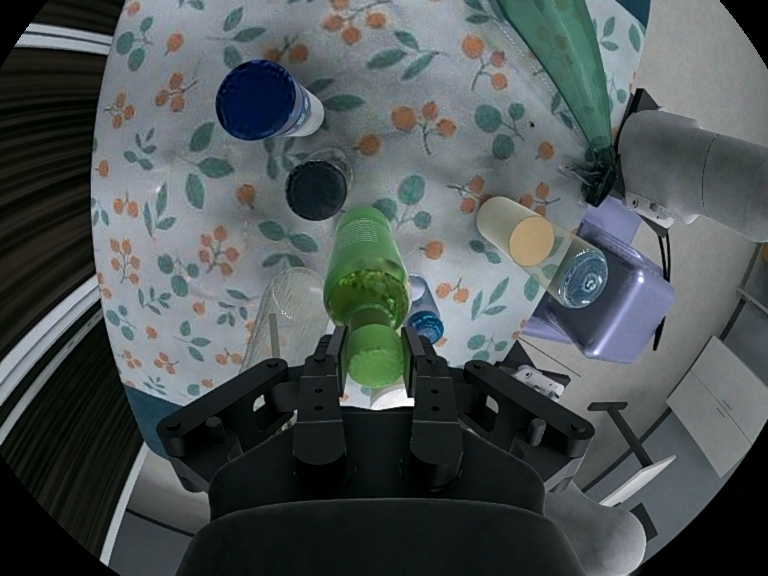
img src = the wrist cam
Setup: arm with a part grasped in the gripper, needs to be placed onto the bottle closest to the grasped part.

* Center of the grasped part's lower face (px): (374, 345)
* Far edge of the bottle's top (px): (372, 360)
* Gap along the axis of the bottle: 8.0 mm
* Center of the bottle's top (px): (371, 343)
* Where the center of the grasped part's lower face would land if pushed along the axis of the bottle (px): (373, 336)
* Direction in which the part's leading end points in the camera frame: [-0.06, -0.50, 0.87]
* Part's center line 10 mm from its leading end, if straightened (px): (375, 358)
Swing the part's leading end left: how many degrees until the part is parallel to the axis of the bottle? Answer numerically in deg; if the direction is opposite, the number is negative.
+1
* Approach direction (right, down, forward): [-0.08, -0.48, 0.87]
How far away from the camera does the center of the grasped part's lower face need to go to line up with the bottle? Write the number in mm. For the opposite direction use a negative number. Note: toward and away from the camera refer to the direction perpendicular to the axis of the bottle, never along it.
+4.7
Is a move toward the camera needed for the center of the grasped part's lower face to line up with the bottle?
No
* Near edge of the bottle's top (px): (369, 324)
